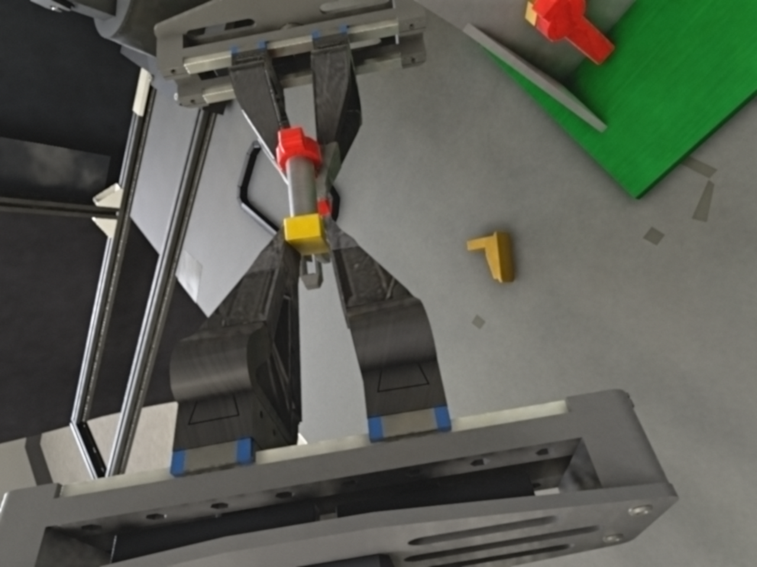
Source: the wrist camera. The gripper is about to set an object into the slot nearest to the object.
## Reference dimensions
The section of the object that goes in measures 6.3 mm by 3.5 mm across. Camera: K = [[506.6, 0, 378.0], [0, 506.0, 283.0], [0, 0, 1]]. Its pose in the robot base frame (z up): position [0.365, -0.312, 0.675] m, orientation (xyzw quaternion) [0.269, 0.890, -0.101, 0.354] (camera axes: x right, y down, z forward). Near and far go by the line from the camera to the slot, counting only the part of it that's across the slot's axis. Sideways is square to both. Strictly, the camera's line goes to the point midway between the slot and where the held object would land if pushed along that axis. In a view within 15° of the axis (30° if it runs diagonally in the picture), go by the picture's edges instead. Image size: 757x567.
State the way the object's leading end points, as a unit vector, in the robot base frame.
[0.62, -0.19, -0.76]

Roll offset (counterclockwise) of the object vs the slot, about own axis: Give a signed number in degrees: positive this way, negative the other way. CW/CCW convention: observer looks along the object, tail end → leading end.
-2.4

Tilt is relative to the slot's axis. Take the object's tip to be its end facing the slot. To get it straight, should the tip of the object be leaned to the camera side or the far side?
Lean it 10.5° to the camera side.

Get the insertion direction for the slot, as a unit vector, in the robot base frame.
[0.67, 0.00, -0.74]

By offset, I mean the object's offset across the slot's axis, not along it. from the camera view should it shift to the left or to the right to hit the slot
to the left

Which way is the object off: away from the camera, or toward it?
toward

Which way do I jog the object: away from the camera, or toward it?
away

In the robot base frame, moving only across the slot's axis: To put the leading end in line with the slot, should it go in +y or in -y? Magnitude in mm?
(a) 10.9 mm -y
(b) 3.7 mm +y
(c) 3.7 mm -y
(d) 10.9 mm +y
c

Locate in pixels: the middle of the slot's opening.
[308, 262]

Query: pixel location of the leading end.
[326, 259]

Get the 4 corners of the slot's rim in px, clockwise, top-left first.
[301, 253], [312, 251], [314, 272], [303, 274]

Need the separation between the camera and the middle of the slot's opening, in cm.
22.2 cm

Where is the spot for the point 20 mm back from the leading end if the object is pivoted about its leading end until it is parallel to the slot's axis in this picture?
[316, 238]

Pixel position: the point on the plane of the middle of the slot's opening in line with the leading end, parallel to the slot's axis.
[328, 262]

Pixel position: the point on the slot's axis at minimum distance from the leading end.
[306, 259]
